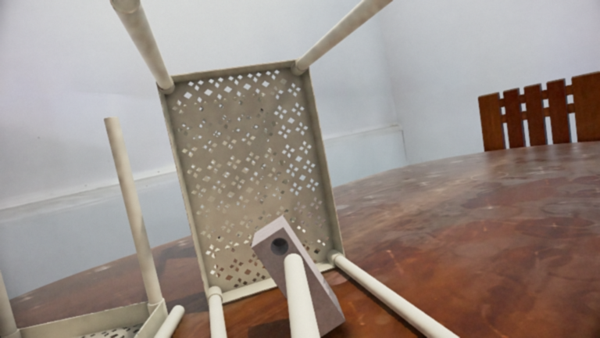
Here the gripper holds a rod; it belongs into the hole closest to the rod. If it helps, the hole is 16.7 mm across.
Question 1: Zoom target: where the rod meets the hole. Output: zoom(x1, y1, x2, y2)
zoom(250, 230, 350, 330)
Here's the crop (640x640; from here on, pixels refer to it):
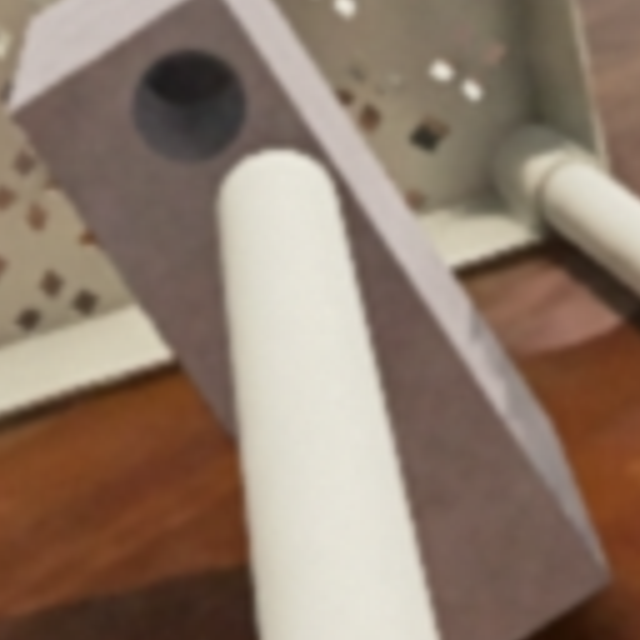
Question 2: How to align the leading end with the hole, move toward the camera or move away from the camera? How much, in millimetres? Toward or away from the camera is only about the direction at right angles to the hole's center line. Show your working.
Leading end at [277, 206], hole at [189, 106]
Gap along the axis ≈ 34.7 mm
Pushed straight in, it lands at [265, 123]
Its miss has a component of 23.4 px away from the camera
Scale that way ≈ 6.69 px/mm
Offset = 23.4 / 6.69 = 3.5 mm
Answer: toward, 3.5 mm
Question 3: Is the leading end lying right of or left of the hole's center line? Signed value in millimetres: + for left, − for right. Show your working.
Leading end at [277, 206], hole at [189, 106]
Gap along the axis ≈ 34.7 mm
Pushed straight in, it lands at [265, 123]
Its miss has a component of 74.8 px right
Scale that way ≈ 6.85 px/mm
Offset = 74.8 / 6.85 = 10.9 mm
Answer: -10.9
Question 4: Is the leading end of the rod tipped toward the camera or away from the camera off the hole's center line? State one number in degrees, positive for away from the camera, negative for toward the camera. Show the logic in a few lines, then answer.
If it were straight, the rod would be seen about 20° from end-on
It's seen about 25° from end-on
Its rear end leans 25 - 20 = 5° away from the camera, so its leading end points toward the camera
Answer: -5
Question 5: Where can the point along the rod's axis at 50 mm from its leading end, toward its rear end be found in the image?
[310, 408]
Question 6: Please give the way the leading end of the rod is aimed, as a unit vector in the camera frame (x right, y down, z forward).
[-0.09, -0.16, 0.98]
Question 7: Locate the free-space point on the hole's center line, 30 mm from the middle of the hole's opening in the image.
[190, 176]
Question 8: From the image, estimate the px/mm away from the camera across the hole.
6.7
